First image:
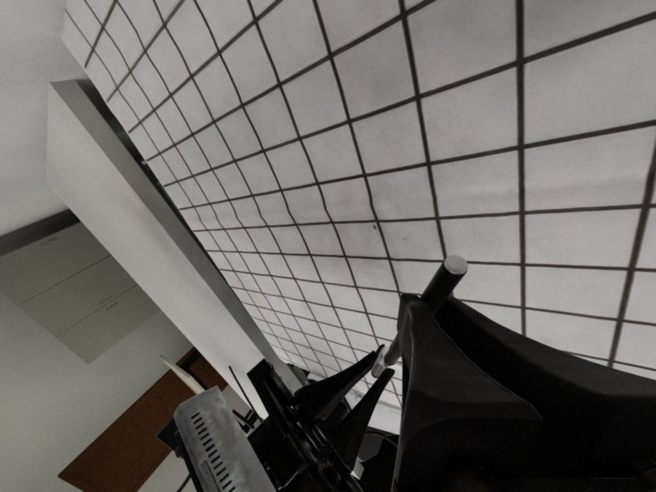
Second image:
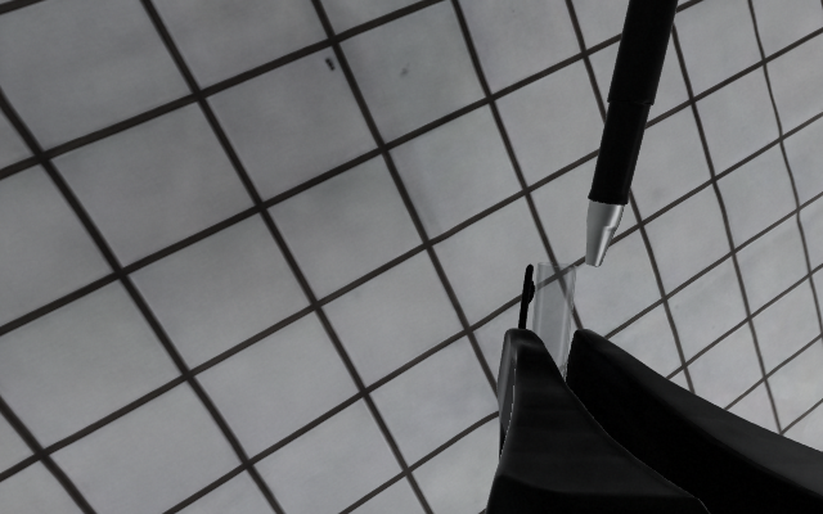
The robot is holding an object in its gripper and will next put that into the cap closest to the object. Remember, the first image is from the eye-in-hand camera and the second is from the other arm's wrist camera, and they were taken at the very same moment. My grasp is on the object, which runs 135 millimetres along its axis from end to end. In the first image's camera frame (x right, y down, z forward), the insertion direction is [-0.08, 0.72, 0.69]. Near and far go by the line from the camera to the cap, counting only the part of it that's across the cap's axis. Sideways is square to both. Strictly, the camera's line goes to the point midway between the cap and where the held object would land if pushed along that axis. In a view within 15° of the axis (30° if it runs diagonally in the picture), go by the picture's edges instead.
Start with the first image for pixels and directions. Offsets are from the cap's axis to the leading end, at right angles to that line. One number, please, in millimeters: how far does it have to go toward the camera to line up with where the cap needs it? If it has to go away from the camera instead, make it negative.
-9.5 mm
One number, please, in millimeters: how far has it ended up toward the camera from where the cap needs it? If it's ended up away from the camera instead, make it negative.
+9.5 mm
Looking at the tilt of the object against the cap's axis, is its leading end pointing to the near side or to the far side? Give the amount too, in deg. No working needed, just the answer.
far side, 9.2°
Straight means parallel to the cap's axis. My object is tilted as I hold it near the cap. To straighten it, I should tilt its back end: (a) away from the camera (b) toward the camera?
a
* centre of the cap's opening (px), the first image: (387, 352)
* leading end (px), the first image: (386, 364)
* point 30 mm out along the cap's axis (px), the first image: (397, 333)
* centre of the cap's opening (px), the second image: (556, 264)
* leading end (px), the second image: (592, 265)
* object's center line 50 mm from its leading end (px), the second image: (644, 36)
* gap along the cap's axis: 1.4 mm
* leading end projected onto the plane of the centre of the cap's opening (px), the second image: (592, 270)
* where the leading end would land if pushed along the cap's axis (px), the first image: (385, 365)
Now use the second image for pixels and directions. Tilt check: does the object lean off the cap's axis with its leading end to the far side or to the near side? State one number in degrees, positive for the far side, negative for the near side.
7.0
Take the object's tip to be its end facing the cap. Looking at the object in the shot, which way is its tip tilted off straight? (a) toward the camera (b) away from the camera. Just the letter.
b
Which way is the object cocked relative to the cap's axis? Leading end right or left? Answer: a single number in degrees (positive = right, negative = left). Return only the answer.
-6.0
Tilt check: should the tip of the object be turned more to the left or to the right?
right
